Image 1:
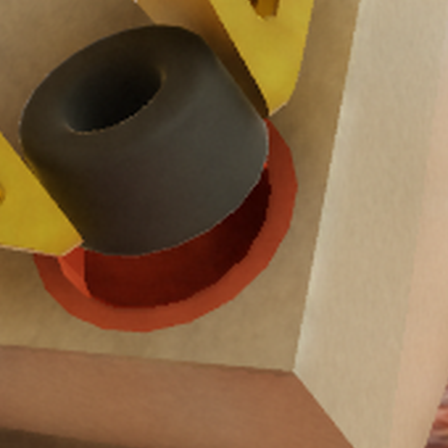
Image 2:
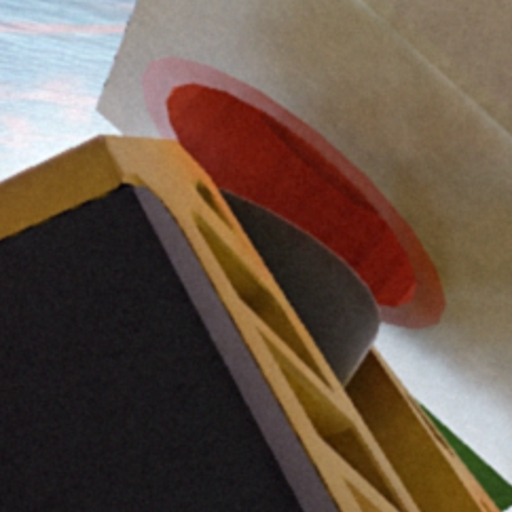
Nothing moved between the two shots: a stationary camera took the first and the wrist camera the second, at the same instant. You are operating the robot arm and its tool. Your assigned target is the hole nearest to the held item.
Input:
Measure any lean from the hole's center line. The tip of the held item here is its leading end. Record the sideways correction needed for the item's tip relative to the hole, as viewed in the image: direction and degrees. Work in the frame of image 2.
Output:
Right, 12°

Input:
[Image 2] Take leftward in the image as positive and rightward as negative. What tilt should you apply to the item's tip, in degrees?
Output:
-12°

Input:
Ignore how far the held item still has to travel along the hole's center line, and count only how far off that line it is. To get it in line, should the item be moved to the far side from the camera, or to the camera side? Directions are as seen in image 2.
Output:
To the camera side, 2.7 mm.

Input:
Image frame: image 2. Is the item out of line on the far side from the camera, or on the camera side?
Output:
On the far side from the camera, 2.7 mm.

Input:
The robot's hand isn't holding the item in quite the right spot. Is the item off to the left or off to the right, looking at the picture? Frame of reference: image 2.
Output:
It's off to the right.

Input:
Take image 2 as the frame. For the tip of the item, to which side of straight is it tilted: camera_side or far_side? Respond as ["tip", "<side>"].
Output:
["tip", "far_side"]
